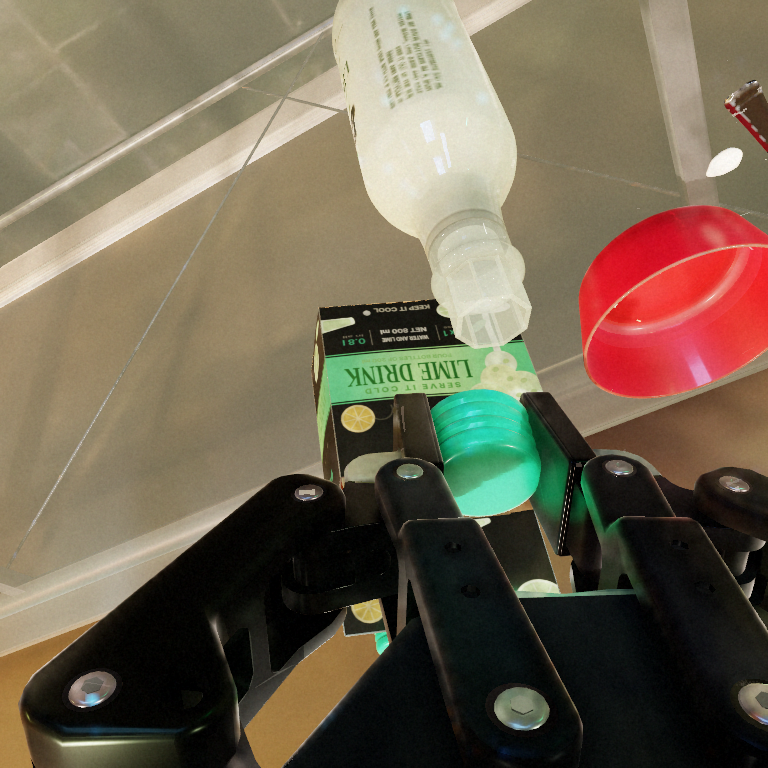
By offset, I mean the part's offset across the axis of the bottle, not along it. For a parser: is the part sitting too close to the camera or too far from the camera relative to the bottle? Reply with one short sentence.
It is too far from the camera.

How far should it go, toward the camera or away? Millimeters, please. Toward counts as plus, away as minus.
+3 mm

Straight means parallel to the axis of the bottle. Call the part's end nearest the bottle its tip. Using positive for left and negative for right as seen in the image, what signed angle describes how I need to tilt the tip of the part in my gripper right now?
3.1°

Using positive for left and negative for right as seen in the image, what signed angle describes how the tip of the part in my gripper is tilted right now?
-3.1°

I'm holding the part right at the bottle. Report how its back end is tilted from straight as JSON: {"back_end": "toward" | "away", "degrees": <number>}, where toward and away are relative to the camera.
{"back_end": "toward", "degrees": 11.5}

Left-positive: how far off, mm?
12 mm

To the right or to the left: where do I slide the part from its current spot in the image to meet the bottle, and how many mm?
To the right, 12 mm

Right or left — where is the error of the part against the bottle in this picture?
Left
